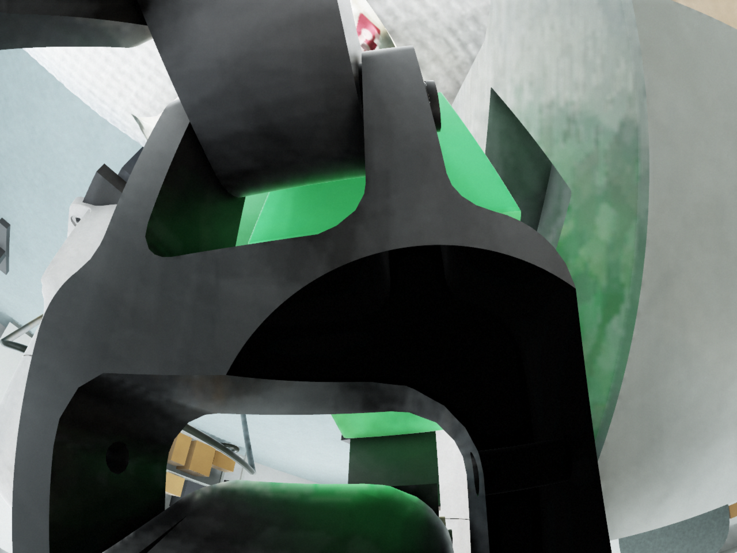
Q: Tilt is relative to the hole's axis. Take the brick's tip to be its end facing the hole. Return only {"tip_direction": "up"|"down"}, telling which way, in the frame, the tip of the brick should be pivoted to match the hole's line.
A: {"tip_direction": "down"}
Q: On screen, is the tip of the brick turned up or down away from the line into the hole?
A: up
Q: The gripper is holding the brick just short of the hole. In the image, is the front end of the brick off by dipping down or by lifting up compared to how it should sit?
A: up
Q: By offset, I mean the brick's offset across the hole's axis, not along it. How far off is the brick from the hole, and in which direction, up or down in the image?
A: 3 mm down
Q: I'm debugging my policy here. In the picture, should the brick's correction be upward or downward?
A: Upward
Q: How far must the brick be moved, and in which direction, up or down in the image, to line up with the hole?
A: 3 mm up
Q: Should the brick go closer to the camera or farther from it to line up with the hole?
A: Farther
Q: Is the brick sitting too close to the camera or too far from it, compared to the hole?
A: Too close
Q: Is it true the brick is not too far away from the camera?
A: Yes
